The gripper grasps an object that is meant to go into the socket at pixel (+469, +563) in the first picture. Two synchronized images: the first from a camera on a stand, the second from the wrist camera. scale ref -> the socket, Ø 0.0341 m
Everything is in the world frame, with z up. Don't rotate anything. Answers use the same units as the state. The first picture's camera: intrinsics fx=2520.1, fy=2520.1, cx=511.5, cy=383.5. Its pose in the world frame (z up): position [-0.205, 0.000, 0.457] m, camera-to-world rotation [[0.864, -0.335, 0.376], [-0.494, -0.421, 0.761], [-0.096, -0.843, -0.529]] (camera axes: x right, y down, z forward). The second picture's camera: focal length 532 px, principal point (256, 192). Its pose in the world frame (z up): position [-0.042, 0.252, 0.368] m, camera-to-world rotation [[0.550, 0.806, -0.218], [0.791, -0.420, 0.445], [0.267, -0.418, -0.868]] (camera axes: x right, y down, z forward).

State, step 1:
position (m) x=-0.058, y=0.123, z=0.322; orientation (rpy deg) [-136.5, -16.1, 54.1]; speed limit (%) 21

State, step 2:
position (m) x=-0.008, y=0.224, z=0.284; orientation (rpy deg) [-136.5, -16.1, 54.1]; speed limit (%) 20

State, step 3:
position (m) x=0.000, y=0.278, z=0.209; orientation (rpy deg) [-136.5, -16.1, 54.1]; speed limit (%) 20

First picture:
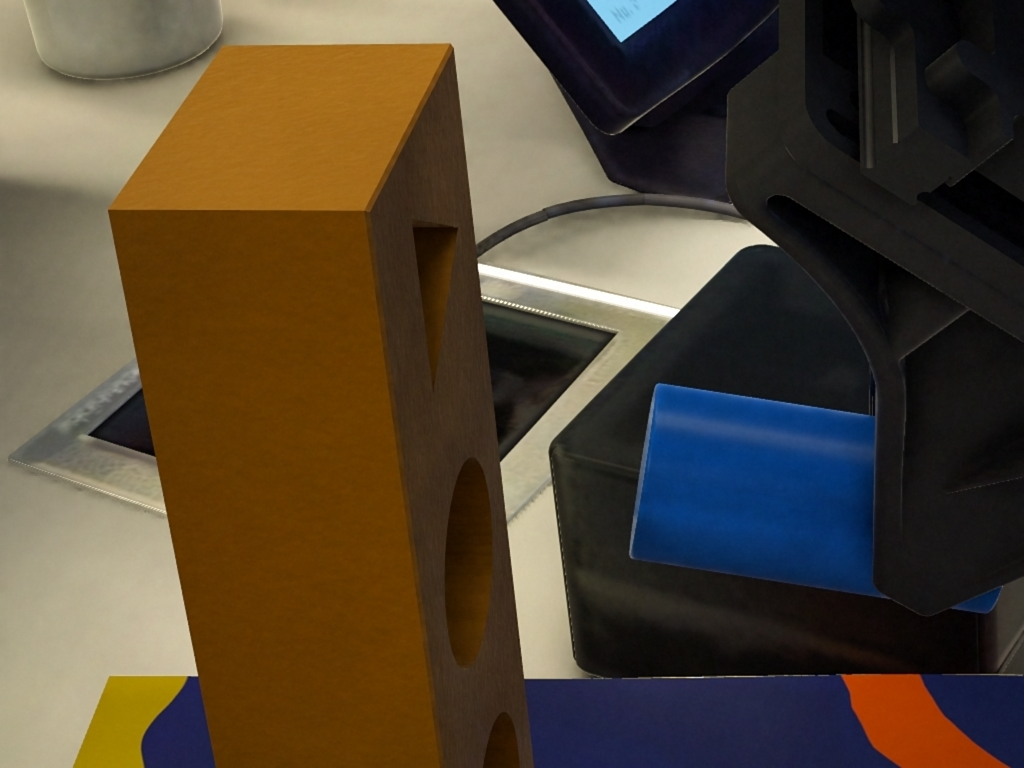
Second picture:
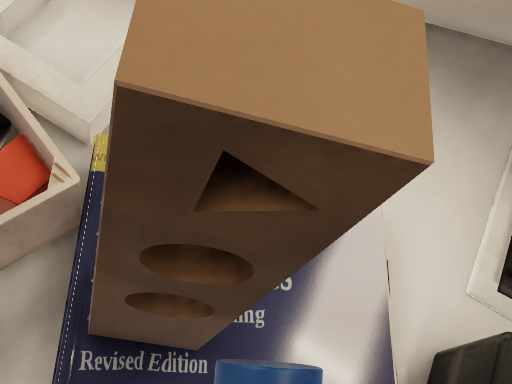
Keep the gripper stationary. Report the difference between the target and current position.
x=0.000, y=0.000, z=0.000
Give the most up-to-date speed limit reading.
20%
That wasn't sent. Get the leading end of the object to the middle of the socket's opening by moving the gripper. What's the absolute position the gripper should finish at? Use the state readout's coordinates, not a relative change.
x=-0.034, y=0.276, z=0.206
